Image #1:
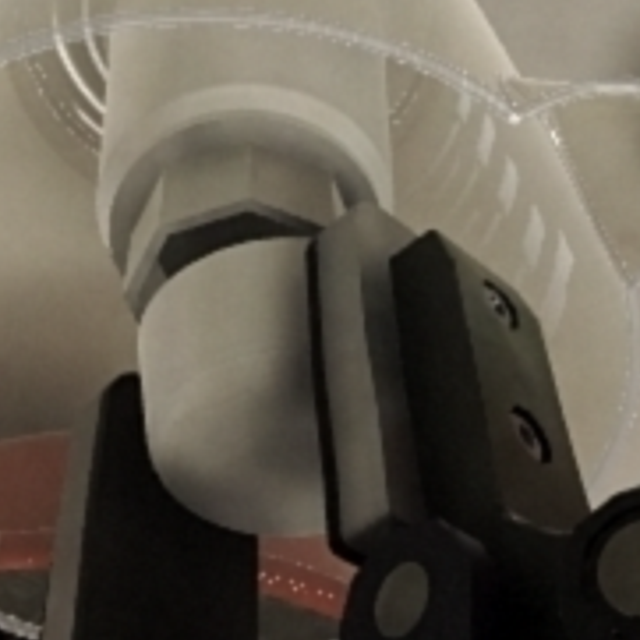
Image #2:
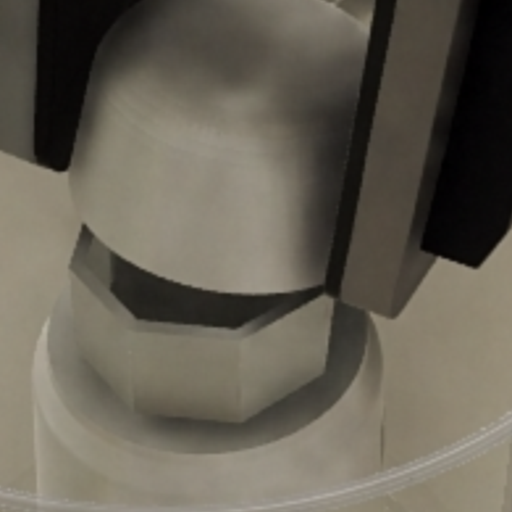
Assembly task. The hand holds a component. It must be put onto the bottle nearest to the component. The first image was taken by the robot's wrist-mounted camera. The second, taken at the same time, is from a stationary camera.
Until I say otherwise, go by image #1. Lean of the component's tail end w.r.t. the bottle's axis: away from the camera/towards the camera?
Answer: Away
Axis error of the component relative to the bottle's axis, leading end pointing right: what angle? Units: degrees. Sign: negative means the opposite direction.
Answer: -1
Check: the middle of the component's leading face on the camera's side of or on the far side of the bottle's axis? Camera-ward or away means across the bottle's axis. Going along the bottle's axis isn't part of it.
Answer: Far side
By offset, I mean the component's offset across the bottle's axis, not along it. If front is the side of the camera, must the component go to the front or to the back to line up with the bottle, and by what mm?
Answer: To the front, 4 mm.
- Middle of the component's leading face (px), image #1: [286, 344]
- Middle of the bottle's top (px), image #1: [244, 298]
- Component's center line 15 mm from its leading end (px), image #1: [293, 460]
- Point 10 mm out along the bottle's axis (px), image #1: [244, 361]
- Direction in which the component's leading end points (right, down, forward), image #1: [-0.04, -0.61, 0.79]
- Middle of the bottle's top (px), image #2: [206, 241]
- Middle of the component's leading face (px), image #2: [235, 182]
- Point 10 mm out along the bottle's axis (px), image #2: [204, 162]
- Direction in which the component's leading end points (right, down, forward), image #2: [-0.16, 0.80, 0.57]
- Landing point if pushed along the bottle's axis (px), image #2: [235, 203]
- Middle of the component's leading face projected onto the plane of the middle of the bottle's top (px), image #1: [285, 328]
